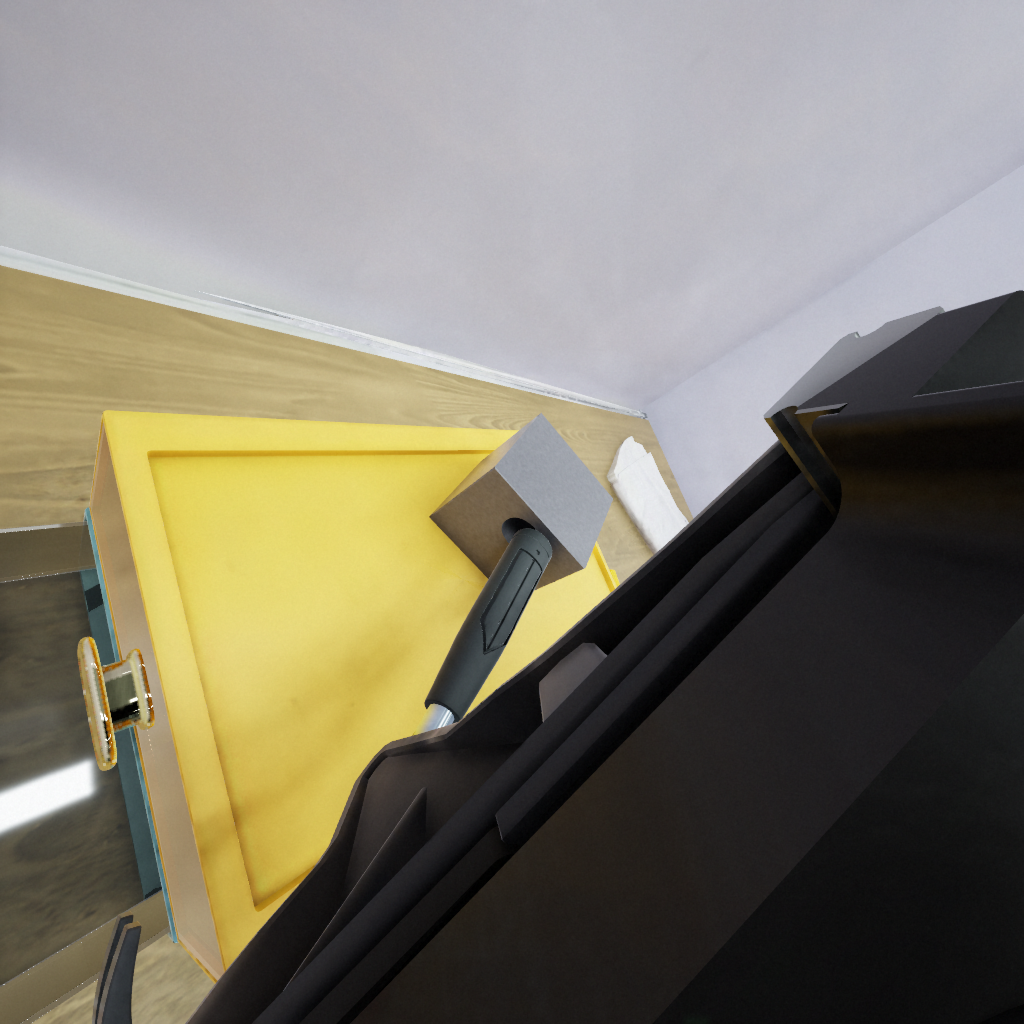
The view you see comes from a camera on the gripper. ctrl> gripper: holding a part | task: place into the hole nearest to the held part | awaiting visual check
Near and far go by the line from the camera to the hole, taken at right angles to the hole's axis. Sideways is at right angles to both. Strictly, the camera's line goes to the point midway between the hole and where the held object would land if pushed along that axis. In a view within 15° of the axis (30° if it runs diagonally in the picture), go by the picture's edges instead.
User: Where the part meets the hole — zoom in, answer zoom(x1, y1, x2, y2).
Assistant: zoom(440, 490, 620, 670)
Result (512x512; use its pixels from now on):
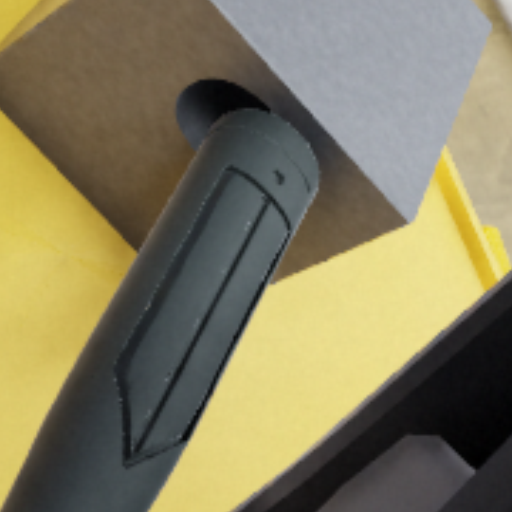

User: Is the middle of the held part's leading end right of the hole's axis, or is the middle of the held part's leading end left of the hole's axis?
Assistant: right

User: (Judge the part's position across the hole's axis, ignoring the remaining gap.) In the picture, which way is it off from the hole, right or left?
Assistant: right
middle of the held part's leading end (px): (269, 149)
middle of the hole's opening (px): (235, 135)
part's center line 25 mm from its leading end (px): (208, 259)
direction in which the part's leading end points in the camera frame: [0.37, -0.55, 0.75]
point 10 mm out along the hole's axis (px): (211, 175)
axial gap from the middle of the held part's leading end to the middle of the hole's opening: 0.8 mm
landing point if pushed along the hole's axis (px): (271, 146)
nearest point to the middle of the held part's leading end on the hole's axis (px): (233, 138)
